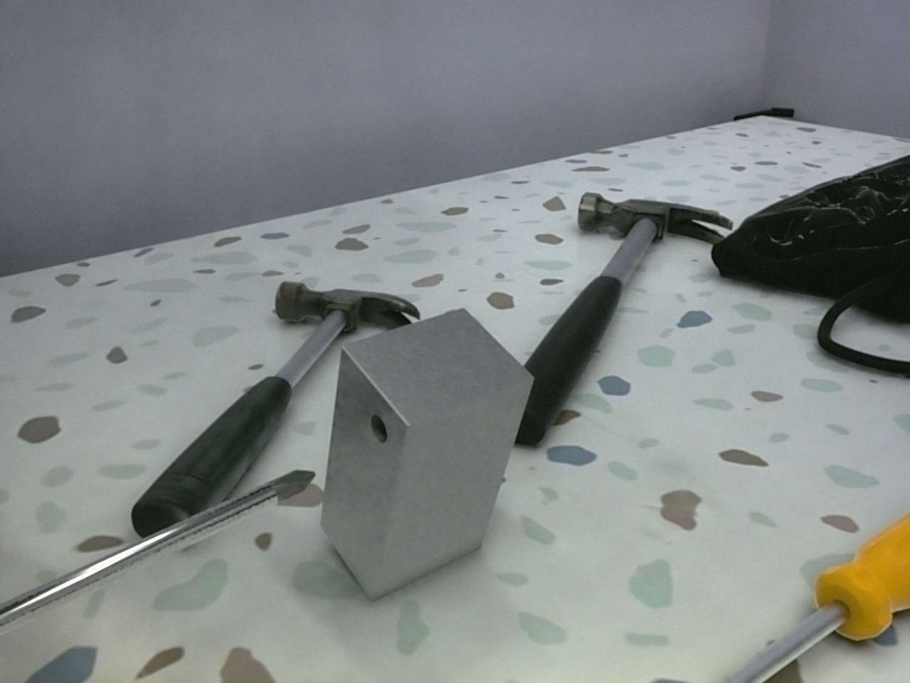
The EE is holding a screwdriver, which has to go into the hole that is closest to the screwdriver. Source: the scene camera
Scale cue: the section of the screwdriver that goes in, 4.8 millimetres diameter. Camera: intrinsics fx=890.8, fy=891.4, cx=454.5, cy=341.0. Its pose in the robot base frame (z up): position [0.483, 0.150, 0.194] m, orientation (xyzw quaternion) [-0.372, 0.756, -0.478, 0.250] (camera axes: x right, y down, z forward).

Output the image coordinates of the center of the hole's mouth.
(378, 428)
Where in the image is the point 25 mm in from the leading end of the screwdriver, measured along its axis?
(206, 523)
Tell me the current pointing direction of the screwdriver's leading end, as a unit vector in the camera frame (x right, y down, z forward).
[0.73, -0.29, 0.61]
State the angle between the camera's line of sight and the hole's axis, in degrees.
64
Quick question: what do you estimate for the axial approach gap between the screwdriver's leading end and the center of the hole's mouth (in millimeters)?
16.9
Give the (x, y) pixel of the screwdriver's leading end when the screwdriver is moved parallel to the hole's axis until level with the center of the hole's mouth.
(382, 447)
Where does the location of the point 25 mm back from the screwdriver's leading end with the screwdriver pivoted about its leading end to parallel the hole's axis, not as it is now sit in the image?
(200, 518)
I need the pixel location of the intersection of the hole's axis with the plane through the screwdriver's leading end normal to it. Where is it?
(310, 454)
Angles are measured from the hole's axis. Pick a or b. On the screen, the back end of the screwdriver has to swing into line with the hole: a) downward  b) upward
b
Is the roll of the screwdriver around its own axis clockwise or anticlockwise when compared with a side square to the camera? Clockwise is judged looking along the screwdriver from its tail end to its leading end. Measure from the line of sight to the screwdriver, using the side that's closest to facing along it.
Anticlockwise
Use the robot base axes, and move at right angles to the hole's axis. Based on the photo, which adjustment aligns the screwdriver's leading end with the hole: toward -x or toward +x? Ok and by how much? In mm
0.9 mm +x
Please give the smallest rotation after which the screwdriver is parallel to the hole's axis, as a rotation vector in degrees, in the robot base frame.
[0, 0, -6]
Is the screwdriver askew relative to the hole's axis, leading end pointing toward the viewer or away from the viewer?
Away
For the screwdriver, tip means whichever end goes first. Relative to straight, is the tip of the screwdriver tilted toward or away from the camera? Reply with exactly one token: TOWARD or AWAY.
AWAY
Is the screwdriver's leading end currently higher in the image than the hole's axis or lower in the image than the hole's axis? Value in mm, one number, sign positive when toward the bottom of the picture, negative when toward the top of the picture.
4.0
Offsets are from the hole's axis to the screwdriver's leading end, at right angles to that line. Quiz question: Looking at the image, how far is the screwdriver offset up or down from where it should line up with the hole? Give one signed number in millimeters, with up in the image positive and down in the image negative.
-4.0 mm
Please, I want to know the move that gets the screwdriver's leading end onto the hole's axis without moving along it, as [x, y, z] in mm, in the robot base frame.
[0.9, 0.0, 4.2]
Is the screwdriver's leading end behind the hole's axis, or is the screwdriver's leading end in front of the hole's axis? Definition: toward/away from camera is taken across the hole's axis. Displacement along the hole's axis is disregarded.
Behind
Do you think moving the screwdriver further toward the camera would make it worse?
No
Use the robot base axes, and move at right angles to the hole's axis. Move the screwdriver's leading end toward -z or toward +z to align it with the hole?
+z
